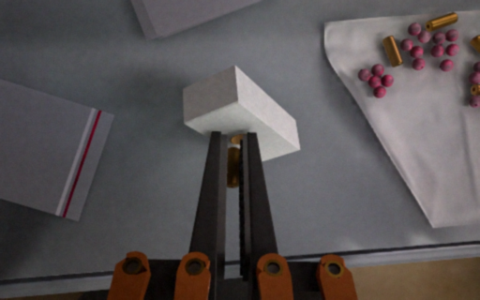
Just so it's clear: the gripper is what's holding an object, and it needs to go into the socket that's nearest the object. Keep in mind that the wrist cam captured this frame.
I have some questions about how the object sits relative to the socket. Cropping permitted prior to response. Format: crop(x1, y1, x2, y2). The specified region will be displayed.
crop(170, 120, 270, 220)
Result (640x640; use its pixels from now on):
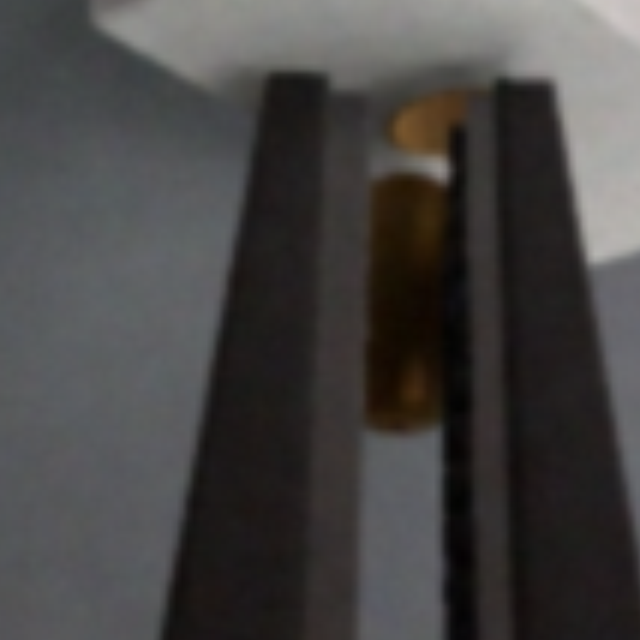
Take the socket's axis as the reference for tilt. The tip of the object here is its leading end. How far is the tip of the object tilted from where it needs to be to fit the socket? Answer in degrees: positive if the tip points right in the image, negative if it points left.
+8.1°
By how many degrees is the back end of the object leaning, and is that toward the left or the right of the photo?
8.1°, toward the left.
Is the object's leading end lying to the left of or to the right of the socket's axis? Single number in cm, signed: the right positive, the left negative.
-0.47
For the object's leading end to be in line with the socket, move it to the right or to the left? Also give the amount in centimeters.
0.47 cm right
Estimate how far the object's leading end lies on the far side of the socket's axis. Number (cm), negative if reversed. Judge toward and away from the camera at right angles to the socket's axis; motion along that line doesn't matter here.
0.28
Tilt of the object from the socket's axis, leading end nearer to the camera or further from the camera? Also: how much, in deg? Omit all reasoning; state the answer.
4.3 deg nearer
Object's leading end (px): (410, 185)
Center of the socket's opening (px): (465, 124)
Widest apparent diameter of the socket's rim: 143 px
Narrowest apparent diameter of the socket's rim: 62 px
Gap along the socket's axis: 0.35 cm
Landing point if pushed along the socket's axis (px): (406, 144)
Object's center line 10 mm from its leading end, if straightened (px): (420, 303)
